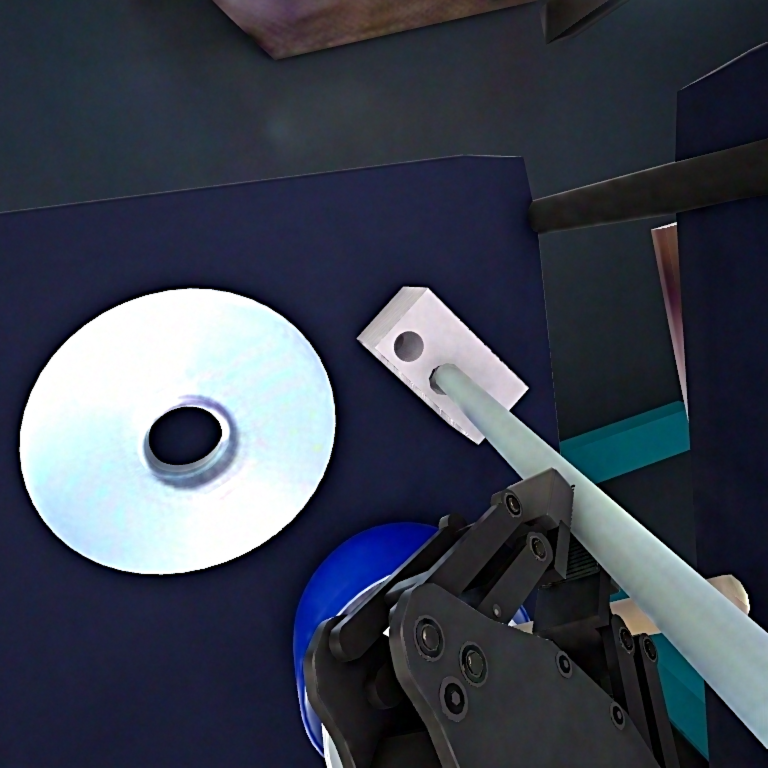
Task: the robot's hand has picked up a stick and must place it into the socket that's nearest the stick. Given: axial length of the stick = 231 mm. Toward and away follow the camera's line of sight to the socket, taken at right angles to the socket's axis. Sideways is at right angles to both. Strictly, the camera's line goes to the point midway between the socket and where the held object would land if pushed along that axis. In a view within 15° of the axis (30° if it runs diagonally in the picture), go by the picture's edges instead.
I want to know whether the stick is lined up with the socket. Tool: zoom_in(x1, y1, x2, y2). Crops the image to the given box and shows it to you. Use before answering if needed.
zoom_in(400, 330, 500, 430)
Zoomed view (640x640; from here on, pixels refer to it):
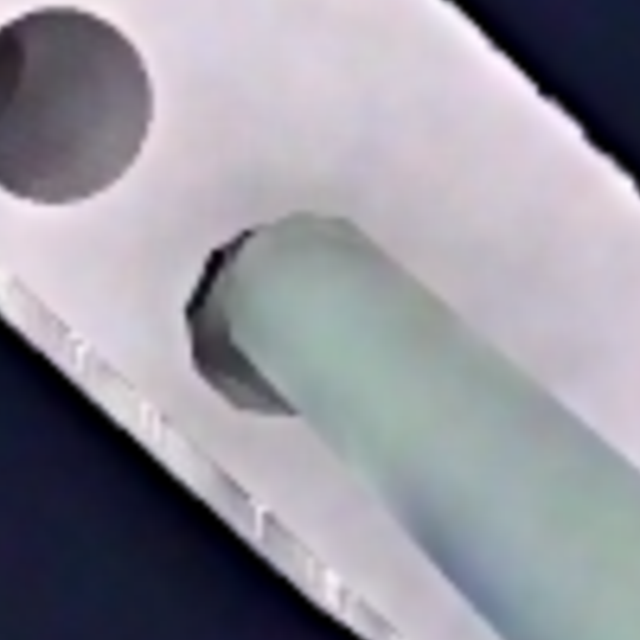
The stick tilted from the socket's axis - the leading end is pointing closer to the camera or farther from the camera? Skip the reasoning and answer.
farther
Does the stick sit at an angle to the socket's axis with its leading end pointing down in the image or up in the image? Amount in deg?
up, 6°
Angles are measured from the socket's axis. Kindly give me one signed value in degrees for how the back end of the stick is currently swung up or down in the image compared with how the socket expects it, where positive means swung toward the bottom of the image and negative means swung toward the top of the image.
+6°
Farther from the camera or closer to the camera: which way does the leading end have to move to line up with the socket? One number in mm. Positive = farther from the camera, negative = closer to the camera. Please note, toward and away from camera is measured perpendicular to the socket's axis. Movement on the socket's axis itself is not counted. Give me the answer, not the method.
1.4
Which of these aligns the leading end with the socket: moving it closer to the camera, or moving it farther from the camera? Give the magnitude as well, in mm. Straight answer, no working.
farther, 1.4 mm
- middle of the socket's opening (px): [281, 318]
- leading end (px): [306, 296]
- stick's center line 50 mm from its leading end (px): [489, 473]
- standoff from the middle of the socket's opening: 6.7 mm
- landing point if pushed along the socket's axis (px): [279, 283]
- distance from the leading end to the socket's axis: 2.7 mm
